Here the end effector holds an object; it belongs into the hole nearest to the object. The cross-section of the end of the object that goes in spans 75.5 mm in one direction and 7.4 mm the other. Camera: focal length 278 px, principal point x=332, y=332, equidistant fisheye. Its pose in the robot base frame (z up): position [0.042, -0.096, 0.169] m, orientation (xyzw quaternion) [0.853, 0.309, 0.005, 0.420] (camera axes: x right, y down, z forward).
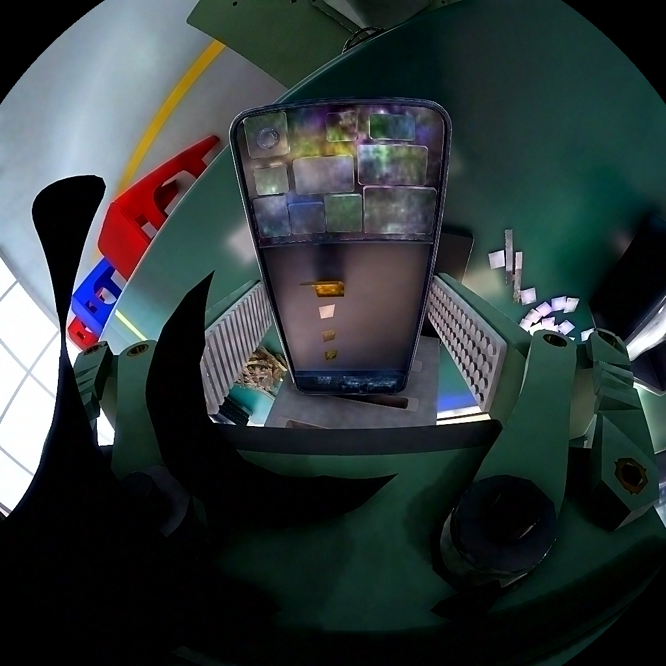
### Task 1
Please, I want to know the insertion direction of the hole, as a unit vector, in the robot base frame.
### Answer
[0.61, -0.80, 0.00]
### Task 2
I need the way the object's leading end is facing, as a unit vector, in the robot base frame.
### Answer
[0.61, -0.80, 0.00]
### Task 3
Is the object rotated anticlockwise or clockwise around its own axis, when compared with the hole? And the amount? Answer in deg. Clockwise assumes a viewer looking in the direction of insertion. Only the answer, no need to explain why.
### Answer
anticlockwise, 12°
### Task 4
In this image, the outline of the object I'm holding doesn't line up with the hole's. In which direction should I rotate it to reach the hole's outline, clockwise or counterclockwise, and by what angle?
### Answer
Clockwise, 12°.
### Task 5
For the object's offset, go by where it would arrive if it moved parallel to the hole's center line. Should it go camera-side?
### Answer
Yes.
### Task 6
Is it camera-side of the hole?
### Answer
No.
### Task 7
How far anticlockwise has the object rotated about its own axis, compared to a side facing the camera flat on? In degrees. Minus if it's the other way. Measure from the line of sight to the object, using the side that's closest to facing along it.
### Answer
-2
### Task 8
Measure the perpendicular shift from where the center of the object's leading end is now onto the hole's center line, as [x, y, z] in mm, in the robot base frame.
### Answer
[1.6, 1.2, 1.1]
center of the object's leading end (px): x=350, y=391
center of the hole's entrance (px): x=353, y=394
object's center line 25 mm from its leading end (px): x=350, y=370
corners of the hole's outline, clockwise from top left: x=303, y=379, x=408, y=398, x=407, y=409, x=299, y=389
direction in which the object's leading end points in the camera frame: [0.07, 0.68, 0.73]
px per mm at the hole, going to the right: 1.4
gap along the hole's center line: 1.7 mm
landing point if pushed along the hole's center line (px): x=350, y=392
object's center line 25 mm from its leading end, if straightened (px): x=350, y=371
